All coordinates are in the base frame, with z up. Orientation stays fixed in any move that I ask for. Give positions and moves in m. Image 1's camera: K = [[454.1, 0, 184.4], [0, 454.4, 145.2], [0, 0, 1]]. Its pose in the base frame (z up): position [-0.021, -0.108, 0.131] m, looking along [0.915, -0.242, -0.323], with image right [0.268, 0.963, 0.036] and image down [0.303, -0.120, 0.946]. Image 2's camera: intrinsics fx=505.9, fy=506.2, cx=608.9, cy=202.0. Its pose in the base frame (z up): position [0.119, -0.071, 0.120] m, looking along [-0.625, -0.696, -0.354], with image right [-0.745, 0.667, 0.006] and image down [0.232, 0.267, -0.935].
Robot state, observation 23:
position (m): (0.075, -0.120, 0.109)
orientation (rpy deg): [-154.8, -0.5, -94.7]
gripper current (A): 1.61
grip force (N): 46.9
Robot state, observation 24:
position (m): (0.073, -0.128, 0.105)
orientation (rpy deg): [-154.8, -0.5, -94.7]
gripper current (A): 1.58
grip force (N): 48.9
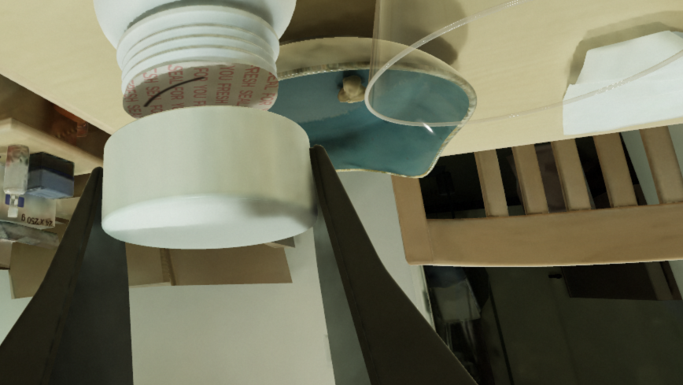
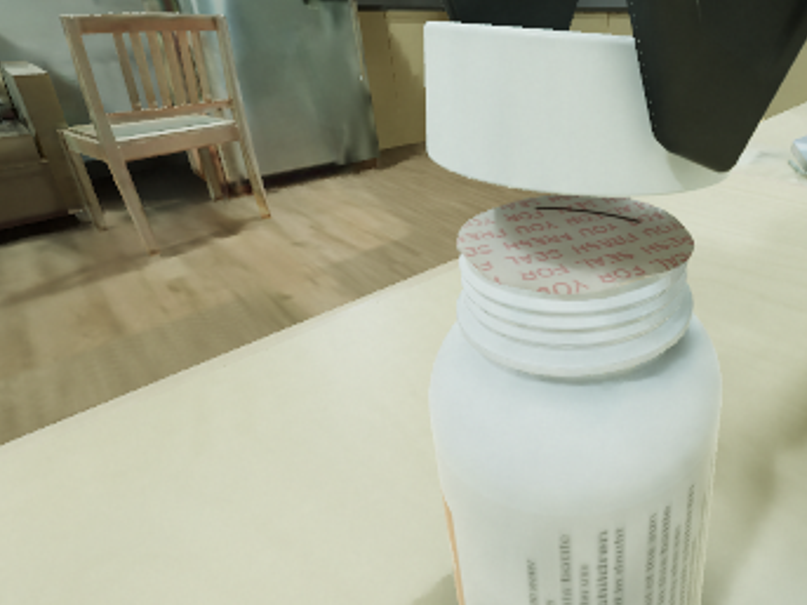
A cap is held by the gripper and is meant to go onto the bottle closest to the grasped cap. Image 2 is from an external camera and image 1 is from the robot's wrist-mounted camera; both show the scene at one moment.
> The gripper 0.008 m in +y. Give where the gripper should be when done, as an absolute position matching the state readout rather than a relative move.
(0.073, -0.120, 0.105)

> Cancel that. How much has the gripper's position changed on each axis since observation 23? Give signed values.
(-0.002, -0.008, -0.004)

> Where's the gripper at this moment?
(0.073, -0.128, 0.105)

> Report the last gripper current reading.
1.58 A
